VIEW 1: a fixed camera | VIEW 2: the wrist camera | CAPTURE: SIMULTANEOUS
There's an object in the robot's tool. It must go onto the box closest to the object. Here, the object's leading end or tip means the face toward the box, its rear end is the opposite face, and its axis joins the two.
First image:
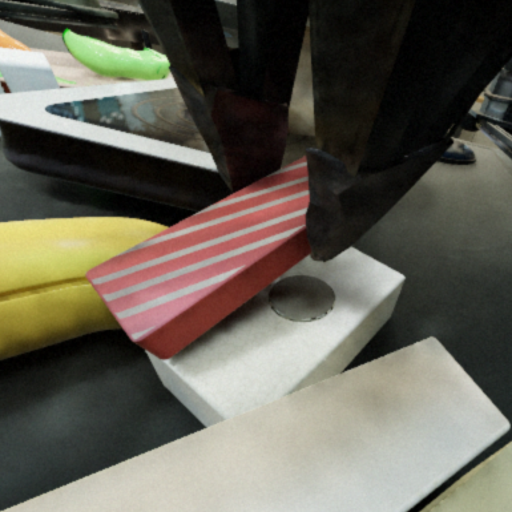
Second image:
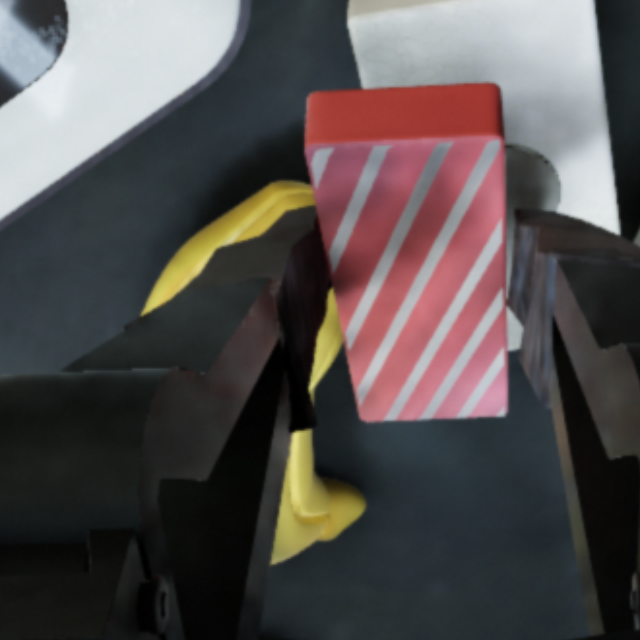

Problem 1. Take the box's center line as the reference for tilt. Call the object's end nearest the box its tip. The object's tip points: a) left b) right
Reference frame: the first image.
b
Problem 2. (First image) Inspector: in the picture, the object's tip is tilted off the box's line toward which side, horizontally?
Right
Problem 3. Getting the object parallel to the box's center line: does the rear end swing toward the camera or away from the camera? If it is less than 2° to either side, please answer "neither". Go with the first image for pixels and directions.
away
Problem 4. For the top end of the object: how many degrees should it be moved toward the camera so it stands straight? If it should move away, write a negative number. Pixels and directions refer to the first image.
-11°
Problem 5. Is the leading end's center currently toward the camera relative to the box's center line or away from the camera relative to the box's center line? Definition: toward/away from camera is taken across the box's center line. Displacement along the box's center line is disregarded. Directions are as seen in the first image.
away
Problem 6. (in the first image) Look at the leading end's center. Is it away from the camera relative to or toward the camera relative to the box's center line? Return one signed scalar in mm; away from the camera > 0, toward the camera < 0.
10
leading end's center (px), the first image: (275, 237)
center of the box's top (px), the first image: (303, 295)
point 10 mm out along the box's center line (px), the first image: (305, 268)
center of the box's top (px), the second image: (502, 196)
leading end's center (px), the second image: (420, 249)
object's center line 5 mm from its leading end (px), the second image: (420, 277)
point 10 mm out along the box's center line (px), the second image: (506, 236)
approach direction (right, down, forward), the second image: [0.00, -0.56, 0.83]
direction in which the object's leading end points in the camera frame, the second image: [-0.02, -0.78, 0.63]
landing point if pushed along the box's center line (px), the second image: (419, 199)
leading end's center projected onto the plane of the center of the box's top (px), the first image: (275, 272)
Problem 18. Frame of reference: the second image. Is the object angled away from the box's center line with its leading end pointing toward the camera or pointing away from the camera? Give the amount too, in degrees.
toward, 17°
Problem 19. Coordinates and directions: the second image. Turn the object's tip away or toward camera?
away
